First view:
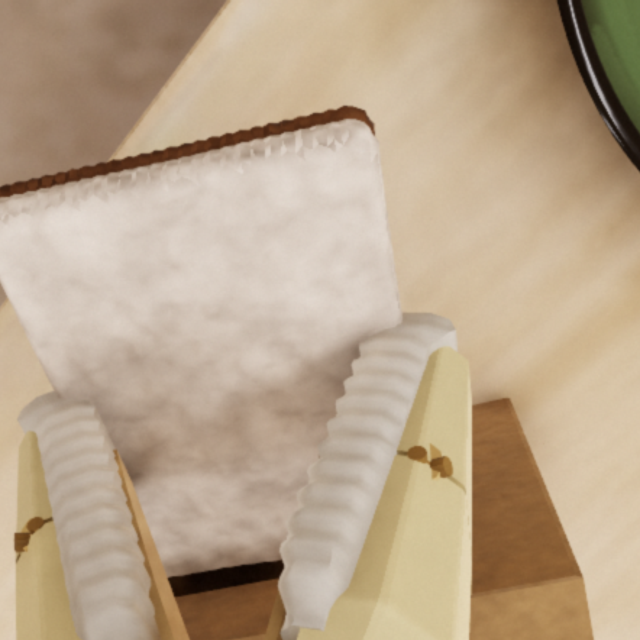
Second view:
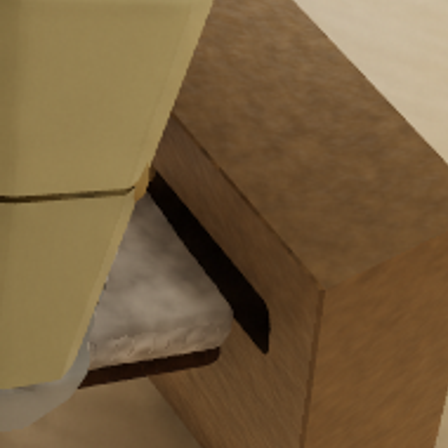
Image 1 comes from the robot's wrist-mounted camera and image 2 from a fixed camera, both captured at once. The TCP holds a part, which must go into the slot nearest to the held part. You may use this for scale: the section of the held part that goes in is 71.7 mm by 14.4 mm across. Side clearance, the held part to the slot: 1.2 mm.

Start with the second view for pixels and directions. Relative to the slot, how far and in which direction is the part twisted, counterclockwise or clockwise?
It's twisted 2° counterclockwise.

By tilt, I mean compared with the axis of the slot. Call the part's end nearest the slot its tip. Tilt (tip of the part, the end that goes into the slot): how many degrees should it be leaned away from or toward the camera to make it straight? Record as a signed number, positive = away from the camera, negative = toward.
-14°

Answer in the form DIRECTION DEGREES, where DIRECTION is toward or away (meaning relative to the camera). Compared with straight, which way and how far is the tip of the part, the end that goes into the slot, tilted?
away 14

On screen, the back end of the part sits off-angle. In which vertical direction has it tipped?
Up

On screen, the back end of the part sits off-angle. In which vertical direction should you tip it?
Down

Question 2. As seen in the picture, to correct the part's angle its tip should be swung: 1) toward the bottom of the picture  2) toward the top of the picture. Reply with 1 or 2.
2
